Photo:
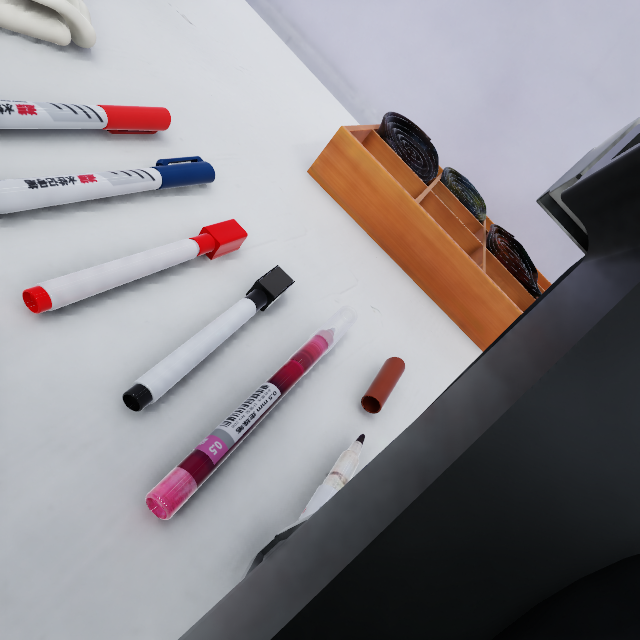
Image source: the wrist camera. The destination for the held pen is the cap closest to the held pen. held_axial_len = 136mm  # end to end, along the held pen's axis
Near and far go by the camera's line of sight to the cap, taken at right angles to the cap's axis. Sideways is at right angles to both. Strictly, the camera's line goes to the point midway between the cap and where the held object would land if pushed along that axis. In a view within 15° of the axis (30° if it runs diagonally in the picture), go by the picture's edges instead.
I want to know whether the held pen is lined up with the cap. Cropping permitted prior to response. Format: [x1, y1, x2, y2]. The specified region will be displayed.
[320, 370, 450, 500]
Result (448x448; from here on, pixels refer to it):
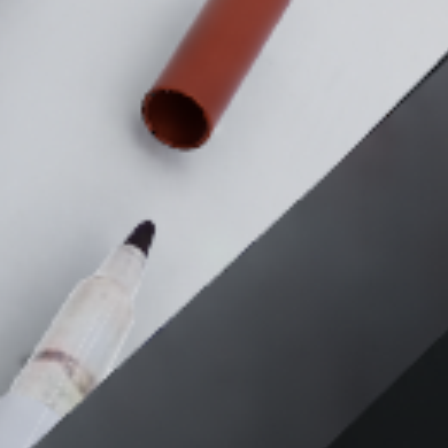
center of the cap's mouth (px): [175, 119]
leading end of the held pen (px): [150, 223]
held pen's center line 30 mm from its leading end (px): [56, 386]
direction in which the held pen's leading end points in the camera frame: [0.45, -0.38, 0.81]
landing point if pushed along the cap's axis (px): [198, 140]
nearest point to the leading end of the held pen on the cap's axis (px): [125, 199]
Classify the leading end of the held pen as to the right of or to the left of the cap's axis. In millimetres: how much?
right, 4 mm
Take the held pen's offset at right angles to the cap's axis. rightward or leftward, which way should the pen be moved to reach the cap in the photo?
leftward
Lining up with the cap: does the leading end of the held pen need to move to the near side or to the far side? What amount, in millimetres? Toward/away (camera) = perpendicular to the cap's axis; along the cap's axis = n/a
near side, 1 mm
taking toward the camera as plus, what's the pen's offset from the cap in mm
-1 mm
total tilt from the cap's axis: 0°
